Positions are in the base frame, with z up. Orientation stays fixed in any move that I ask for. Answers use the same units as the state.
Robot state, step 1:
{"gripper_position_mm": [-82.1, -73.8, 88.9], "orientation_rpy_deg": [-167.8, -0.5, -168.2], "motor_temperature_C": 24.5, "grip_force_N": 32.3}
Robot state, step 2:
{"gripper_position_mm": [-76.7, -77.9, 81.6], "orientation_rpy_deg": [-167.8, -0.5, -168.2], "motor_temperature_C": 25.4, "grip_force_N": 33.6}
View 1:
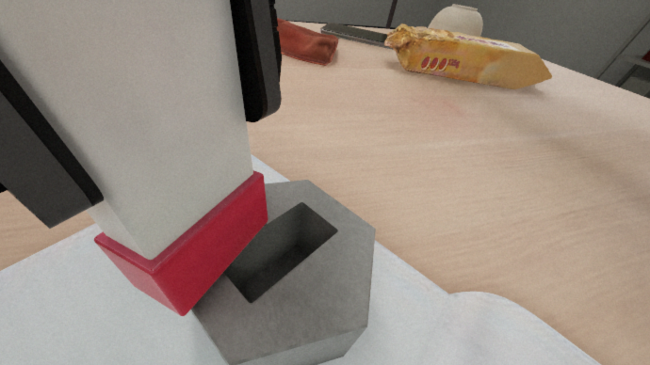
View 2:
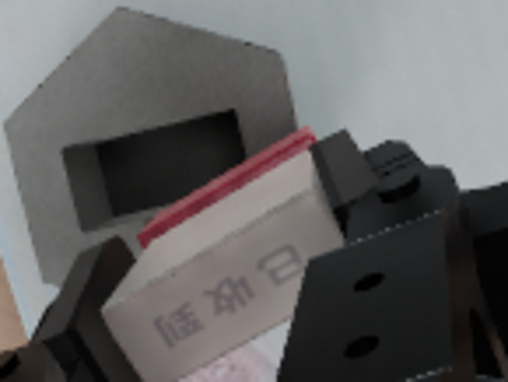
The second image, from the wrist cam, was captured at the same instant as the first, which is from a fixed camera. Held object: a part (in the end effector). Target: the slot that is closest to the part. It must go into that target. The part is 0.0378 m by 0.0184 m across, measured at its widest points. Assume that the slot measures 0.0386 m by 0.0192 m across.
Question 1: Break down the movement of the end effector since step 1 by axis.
[5.4, -4.1, -7.3]
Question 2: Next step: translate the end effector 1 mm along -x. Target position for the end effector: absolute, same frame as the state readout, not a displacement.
[-77.7, -77.9, 81.6]
